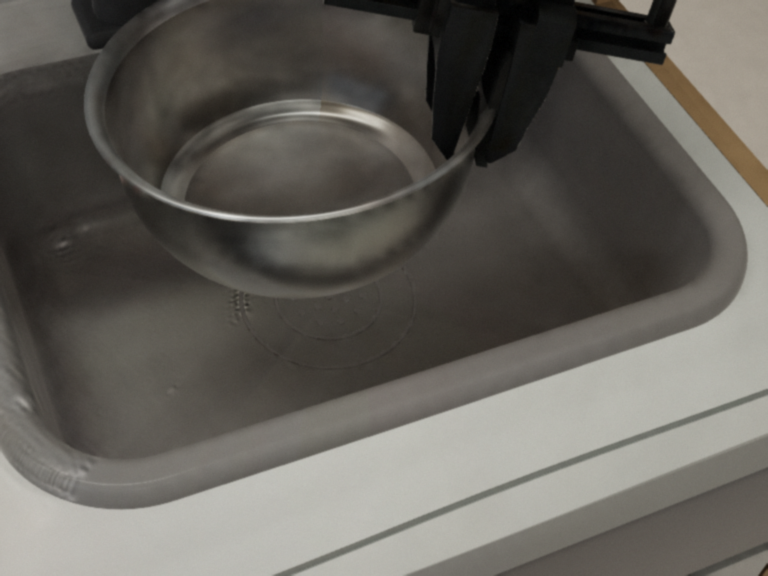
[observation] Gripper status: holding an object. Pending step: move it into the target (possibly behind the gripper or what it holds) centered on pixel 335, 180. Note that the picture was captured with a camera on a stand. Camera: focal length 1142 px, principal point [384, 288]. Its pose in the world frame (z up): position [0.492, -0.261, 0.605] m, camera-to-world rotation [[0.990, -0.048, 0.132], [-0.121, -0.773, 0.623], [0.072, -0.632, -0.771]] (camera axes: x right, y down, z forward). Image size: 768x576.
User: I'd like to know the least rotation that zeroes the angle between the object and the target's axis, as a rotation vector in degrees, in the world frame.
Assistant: [1, 3, 0]

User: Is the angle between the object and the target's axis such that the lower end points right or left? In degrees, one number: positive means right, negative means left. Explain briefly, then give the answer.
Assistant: Lower end at [301, 200]
50 mm back along its center line: [293, 77]
If it were straight, that would be at [304, 80]
The difference has a component of 10.5 px left
At about 3.49 px/mm, that's 10.5 / 3.49 = 3.0 mm
Its top leans asin(3.0 / 50) = 3° that way, so its lower end points right
=> +3

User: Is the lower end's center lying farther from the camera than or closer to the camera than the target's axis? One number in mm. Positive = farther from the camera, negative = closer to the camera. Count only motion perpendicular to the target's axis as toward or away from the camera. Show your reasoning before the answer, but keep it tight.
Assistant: Lower end at [301, 200], target at [335, 180]
Gap along the axis ≈ 3.5 mm
Pushed straight in, it lands at [301, 208]
Its miss has a component of 28.8 px closer to the camera
Scale that way ≈ 2.21 px/mm
Offset = 28.8 / 2.21 = 13.0 mm
=> -13.0

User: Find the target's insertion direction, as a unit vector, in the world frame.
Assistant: [0.00, 0.00, -1.00]

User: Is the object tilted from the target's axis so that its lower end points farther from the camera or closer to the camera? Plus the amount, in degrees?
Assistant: closer, 1 degree

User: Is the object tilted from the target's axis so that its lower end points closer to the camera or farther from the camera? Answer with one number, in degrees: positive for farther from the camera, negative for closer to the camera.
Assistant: -1

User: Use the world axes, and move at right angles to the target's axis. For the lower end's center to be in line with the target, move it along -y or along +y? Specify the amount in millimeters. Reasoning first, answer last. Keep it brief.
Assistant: Move right ≈ 10.7 mm, along [0.99, -0.11, 0.00]
Move farther from the camera ≈ 13.0 mm, along [0.11, 0.99, 0.00]
y: 10.7 × -0.11 + 13.0 × 0.99 = 11.7 mm
=> +y, 11.7 mm
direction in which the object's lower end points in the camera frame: [-0.01, 0.65, 0.76]
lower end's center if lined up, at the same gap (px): [335, 173]
